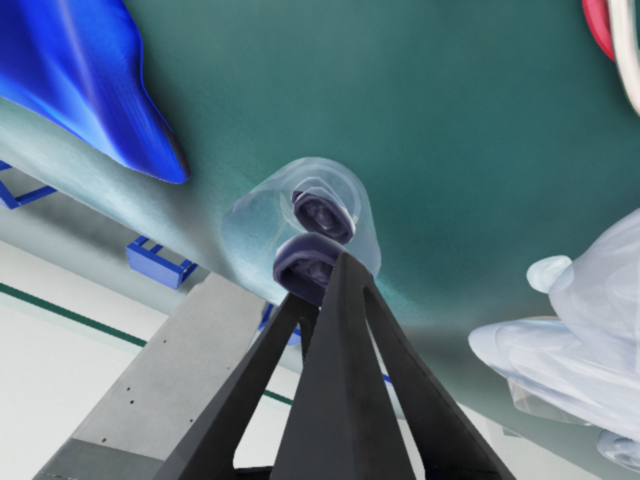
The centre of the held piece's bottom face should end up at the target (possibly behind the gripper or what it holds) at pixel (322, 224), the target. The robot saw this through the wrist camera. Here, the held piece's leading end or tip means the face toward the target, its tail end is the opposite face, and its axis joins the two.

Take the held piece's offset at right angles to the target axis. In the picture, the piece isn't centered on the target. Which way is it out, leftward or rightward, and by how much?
Rightward, 9.3 mm
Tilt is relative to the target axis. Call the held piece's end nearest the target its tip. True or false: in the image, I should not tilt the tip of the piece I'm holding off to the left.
True
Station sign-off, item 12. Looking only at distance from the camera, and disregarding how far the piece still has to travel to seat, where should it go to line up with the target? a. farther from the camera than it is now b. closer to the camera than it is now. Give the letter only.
a
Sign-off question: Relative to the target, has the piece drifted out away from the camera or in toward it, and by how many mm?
In toward the camera, 16.3 mm
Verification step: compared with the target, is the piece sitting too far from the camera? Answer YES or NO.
NO
